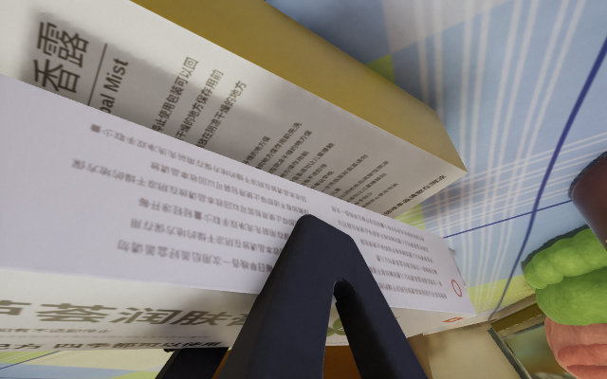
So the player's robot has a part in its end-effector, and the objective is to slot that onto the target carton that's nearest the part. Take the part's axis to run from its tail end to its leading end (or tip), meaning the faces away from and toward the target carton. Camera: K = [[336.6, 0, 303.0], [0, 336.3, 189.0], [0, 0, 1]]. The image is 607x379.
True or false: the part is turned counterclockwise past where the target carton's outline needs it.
False

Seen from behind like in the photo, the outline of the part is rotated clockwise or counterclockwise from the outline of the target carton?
clockwise

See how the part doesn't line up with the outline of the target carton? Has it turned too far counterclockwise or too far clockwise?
clockwise

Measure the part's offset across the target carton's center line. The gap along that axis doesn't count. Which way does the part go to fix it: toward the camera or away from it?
Toward the camera, 3.2 mm.

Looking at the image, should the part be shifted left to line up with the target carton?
Yes
